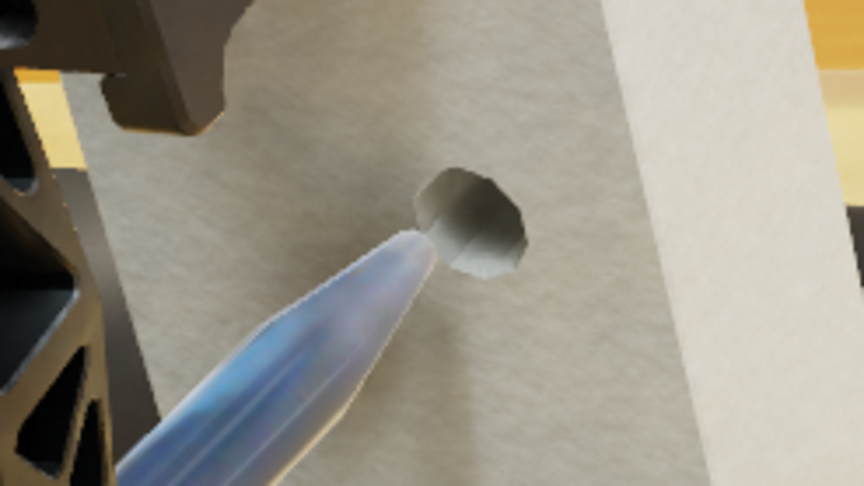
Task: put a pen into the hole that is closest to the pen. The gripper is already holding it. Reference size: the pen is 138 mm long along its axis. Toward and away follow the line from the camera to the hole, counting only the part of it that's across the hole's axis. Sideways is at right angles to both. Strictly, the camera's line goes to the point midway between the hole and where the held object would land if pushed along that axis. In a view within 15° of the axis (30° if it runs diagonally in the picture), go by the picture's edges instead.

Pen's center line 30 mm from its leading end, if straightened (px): [235, 439]
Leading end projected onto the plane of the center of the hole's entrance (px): [441, 224]
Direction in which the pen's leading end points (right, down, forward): [0.43, -0.54, 0.72]
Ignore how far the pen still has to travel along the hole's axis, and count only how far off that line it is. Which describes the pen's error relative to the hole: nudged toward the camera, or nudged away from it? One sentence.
It's nudged away from the camera.
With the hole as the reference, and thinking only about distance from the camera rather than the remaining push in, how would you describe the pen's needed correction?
Closer to the camera
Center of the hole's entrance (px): [470, 223]
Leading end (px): [416, 249]
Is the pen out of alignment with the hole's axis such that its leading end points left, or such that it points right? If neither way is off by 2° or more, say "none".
none
